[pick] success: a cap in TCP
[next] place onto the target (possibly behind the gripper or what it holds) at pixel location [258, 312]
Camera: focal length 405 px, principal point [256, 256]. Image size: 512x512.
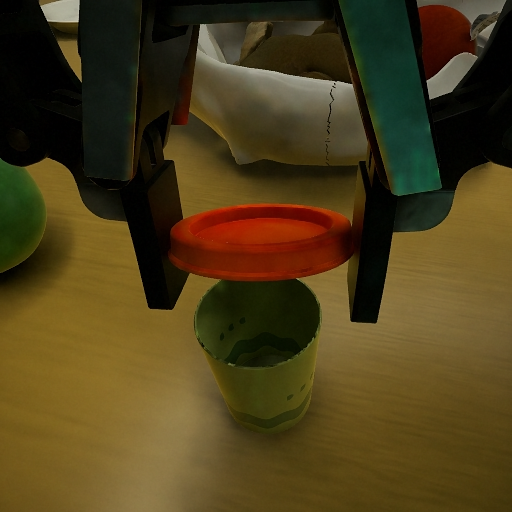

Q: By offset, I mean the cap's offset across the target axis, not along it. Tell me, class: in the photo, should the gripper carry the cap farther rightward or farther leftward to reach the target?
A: It should carry it farther leftward.

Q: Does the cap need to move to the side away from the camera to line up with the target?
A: Yes

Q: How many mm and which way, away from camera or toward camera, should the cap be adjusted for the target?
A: 5.2 mm away from the camera.

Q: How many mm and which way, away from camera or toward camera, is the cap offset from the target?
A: 5.2 mm toward the camera.

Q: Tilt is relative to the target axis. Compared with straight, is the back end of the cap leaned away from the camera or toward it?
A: Away from the camera
